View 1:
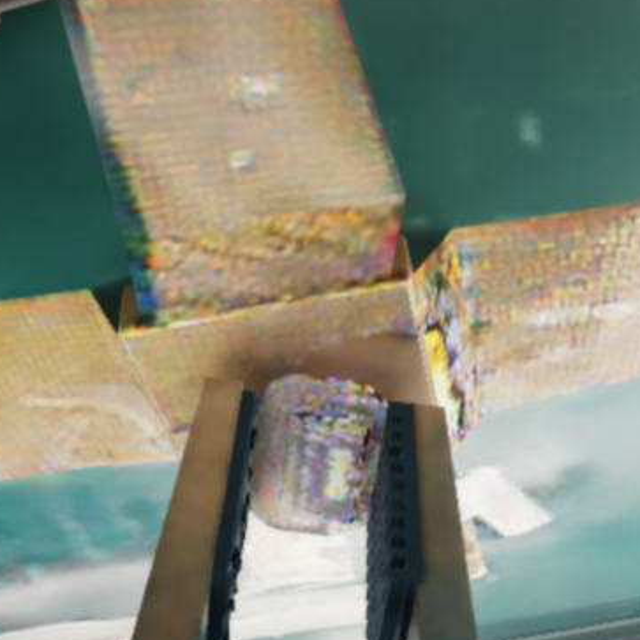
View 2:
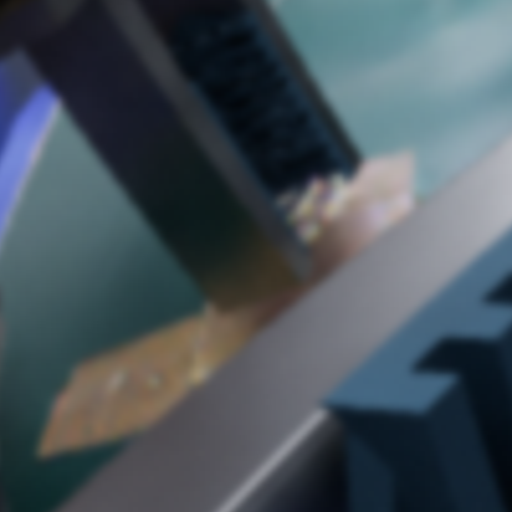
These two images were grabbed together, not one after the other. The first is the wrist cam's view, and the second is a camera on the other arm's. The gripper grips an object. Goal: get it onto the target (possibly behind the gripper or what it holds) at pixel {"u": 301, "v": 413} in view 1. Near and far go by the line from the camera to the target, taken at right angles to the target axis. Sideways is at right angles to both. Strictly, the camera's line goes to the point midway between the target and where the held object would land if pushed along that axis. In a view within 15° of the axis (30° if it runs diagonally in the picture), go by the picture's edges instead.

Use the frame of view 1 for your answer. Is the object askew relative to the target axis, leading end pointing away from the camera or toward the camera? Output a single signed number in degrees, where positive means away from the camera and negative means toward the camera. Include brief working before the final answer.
If it were straight, the object would be seen about 49° from end-on
It's seen about 30° from end-on
Its tail end leans 49 - 30 = 19° toward the camera, so its leading end points away from the camera
Answer: 19
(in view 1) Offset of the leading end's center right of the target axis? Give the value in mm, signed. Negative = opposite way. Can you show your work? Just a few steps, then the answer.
Leading end at [317, 457], target at [301, 413]
Gap along the axis ≈ 10.0 mm
Pushed straight on, it lands at [315, 411]
Its miss has a component of 14.5 px right
Scale that way ≈ 6.07 px/mm
Offset = 14.5 / 6.07 = 2.4 mm
Answer: 2.4
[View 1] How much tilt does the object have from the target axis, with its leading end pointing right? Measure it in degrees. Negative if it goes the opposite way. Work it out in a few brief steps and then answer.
Leading end at [317, 457]
10 mm back along its center line: [315, 490]
If it were straight, that would be at [320, 506]
The difference has a component of 3.6 px left
At about 6.56 px/mm, that's 3.6 / 6.56 = 0.5 mm
Its tail end leans asin(0.5 / 10) = 3° that way, so its leading end points right
Answer: 3
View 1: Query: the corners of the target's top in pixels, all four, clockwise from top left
[112, 332], [413, 276], [456, 480], [211, 523]
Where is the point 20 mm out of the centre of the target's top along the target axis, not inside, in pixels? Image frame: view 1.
[304, 508]
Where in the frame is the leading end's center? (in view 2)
[288, 230]
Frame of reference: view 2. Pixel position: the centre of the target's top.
[305, 279]
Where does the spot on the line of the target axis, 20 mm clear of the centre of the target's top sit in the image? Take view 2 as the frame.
[269, 192]
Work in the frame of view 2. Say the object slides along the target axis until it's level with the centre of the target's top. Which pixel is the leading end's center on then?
[306, 273]
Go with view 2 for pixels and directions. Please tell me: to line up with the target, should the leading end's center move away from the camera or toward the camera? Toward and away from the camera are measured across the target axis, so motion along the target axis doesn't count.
toward
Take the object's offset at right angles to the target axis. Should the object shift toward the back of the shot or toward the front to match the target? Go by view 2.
Toward the front
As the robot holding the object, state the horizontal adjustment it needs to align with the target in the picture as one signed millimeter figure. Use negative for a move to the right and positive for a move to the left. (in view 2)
+0.8 mm
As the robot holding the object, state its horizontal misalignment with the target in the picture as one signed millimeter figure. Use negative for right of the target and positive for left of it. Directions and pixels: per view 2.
-0.8 mm
